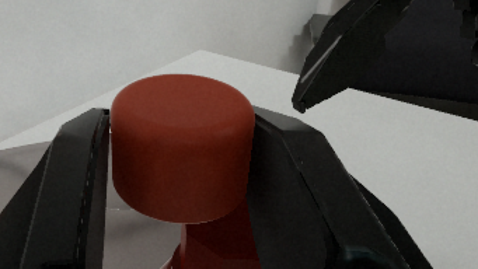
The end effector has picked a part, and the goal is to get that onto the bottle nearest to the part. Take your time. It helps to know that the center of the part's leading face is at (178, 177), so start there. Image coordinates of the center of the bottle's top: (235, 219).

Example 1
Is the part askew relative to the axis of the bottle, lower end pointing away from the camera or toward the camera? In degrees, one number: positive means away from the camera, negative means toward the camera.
1

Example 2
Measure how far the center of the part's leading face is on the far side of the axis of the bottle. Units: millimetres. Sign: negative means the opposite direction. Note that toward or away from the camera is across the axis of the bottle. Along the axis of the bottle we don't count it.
0.6

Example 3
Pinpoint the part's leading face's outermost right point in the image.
(246, 186)

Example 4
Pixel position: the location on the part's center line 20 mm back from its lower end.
(181, 99)

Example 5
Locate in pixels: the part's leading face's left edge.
(114, 168)

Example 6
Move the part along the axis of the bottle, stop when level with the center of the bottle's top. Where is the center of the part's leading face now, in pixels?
(176, 208)

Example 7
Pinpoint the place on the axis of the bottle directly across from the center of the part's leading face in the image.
(239, 187)
